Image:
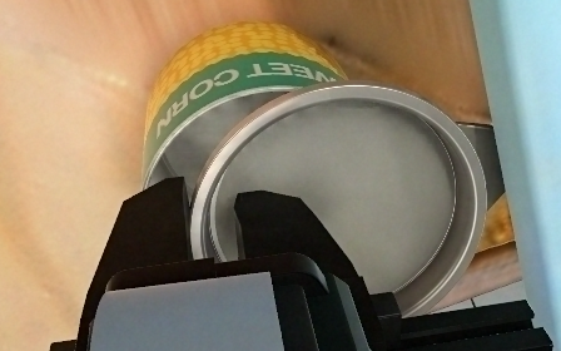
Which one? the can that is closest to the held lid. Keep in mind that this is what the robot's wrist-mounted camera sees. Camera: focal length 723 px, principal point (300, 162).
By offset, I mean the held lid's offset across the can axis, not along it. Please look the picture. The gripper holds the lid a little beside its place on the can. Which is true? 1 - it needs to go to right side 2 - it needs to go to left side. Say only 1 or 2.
2
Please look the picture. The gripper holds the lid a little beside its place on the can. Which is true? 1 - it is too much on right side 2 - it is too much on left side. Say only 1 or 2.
1
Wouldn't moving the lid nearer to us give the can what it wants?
No
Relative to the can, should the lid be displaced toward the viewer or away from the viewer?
Away from the viewer
